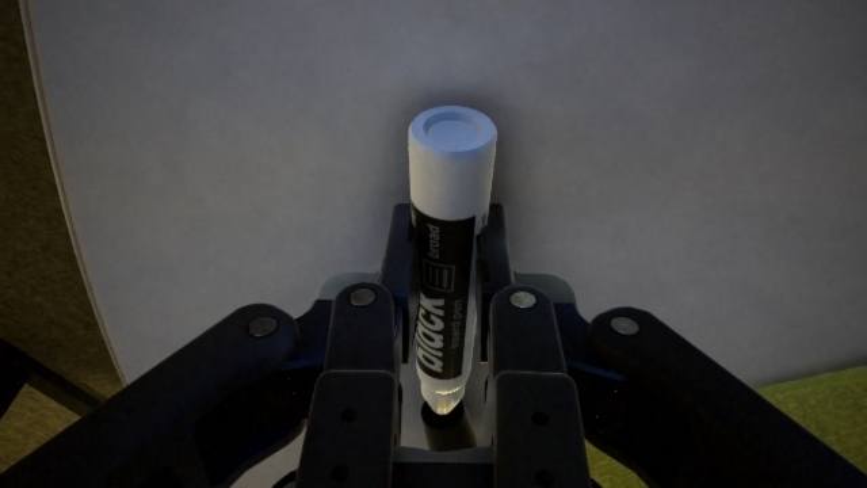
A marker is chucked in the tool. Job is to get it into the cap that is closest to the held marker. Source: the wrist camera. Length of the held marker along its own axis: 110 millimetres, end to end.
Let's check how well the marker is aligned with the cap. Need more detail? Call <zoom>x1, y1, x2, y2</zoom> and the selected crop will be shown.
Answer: <zoom>350, 320, 490, 460</zoom>
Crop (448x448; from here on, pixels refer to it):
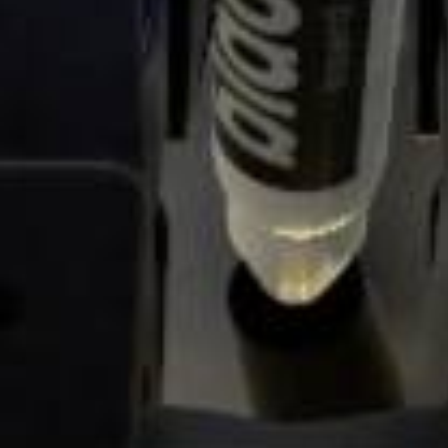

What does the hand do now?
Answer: Swing the marker's back end 10° left and 5° away from the camera, pivoting on its leading end. Move the marker 0.001 m left and 0.001 m toward the camera. Then guide it straight in.

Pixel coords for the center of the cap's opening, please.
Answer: [295, 289]

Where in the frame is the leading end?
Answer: [295, 268]

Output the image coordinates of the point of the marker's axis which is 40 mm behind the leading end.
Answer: [303, 41]

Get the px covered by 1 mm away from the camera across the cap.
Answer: 8.2

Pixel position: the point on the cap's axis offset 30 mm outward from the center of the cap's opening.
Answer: [244, 119]

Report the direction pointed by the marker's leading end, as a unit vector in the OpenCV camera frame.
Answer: [-0.01, 0.72, 0.70]

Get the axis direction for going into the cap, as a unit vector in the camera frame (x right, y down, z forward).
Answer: [0.18, 0.74, 0.65]

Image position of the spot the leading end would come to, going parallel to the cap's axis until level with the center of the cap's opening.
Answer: [297, 277]

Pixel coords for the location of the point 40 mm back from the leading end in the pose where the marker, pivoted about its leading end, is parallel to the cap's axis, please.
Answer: [223, 29]

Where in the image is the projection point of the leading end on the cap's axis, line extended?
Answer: [293, 281]

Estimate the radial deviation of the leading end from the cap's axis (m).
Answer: 0.002 m
